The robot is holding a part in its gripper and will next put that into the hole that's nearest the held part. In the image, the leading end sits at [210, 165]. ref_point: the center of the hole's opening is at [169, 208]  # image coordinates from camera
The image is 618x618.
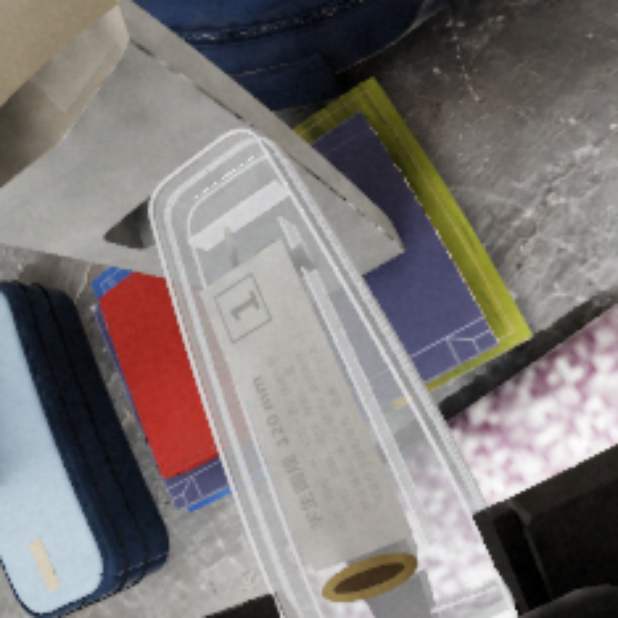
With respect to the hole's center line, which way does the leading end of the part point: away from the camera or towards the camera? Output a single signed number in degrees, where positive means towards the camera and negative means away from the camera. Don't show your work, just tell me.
-3

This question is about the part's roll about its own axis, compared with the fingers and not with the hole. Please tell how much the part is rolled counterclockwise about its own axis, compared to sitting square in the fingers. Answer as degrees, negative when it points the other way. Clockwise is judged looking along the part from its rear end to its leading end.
10

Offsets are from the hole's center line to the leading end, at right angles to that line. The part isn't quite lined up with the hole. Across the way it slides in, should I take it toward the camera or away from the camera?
away

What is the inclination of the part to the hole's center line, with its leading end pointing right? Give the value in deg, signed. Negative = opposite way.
1
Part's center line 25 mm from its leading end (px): [248, 255]
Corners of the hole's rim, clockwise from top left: [98, 239], [200, 156], [241, 180], [144, 251]
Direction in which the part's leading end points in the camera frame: [-0.40, -0.90, 0.18]
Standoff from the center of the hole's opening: 1 mm
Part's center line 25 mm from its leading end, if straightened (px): [251, 256]
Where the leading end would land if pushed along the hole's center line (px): [208, 160]
